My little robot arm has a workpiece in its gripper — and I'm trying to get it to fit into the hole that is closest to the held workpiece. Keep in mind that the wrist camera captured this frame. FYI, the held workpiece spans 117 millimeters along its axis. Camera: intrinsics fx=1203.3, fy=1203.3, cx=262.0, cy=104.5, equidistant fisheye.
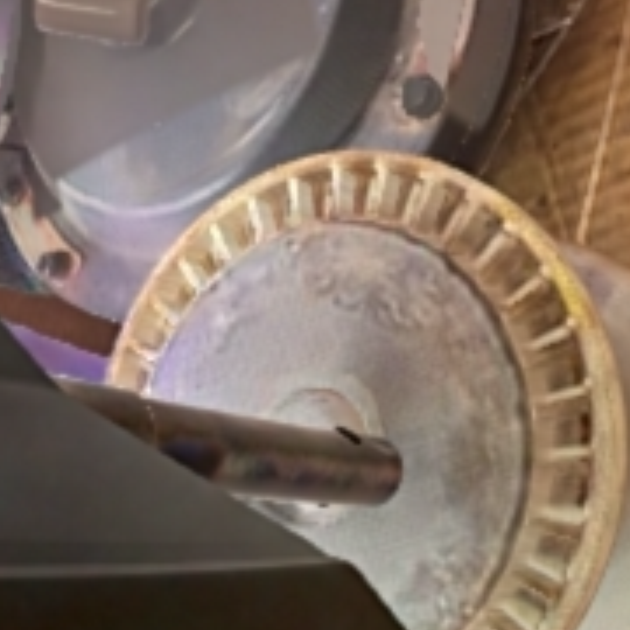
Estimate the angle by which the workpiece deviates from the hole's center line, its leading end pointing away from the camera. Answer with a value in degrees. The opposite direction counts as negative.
-1
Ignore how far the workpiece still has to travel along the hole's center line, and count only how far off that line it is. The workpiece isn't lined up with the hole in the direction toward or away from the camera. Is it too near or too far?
Too near
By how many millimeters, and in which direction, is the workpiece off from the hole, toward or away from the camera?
15.1 mm toward the camera
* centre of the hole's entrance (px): [311, 454]
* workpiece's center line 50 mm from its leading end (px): [201, 450]
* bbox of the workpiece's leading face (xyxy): [343, 435, 404, 507]
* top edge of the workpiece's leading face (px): [377, 435]
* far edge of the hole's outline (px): [258, 448]
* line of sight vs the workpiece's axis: 34°
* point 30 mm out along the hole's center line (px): [215, 443]
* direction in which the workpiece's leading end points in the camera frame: [0.62, 0.30, 0.72]
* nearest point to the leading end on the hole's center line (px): [311, 454]
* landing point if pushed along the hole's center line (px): [374, 471]
